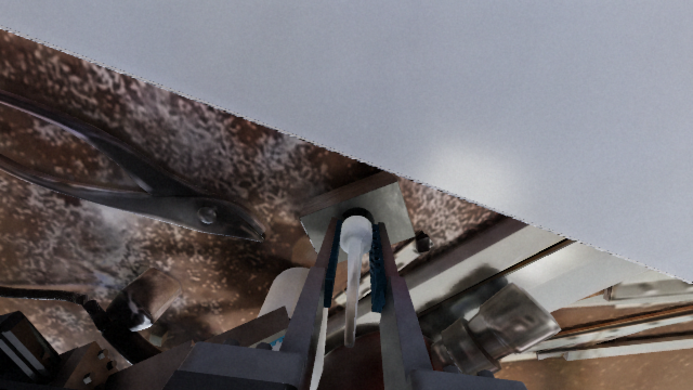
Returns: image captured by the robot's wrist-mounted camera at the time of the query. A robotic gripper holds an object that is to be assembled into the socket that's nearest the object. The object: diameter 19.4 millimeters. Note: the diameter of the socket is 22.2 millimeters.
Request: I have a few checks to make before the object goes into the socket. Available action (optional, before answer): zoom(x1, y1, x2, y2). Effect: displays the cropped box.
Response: zoom(280, 140, 460, 320)
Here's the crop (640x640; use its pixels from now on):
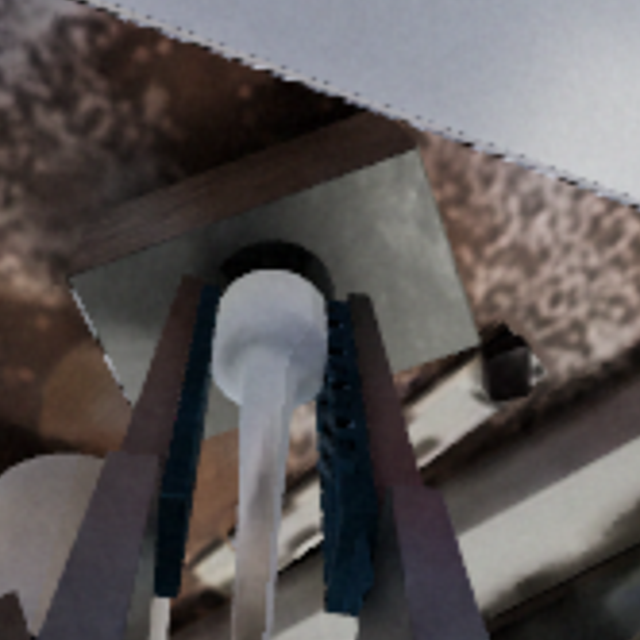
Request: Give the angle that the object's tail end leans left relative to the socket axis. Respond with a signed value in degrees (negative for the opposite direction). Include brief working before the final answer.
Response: Leading end at x=272, y=318
50 mm back along its center line: x=257, y=547
If it were straight, that would be at x=307, y=531
The difference has a component of 52.4 px left
At about 8.95 px/mm, that's 52.4 / 8.95 = 5.9 mm
Its tail end leans asin(5.9 / 50) = 7° that way, so its leading end points right
Answer: 7
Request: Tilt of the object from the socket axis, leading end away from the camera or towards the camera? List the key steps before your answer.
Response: Leading end at x=272, y=318
50 mm back along its center line: x=257, y=547
If it were straight, that would be at x=307, y=531
The difference has a component of 10.8 px away from the camera
At about 7.19 px/mm, that's 10.8 / 7.19 = 1.5 mm
Its tail end leans asin(1.5 / 50) = 2° that way, so its leading end points towards the camera
Answer: Towards
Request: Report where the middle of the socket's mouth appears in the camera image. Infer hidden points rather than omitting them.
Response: x=272, y=298
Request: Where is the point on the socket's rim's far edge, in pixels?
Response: x=281, y=352
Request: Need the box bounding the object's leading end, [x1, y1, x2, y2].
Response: [216, 268, 329, 366]
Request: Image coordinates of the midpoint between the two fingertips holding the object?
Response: x=270, y=330
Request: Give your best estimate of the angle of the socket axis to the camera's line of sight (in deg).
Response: 27°
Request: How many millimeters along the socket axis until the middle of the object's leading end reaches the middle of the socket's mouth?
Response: 6.8 mm
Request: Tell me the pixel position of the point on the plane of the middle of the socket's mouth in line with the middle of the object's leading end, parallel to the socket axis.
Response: x=269, y=301
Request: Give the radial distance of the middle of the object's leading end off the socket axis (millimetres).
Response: 0.7 mm
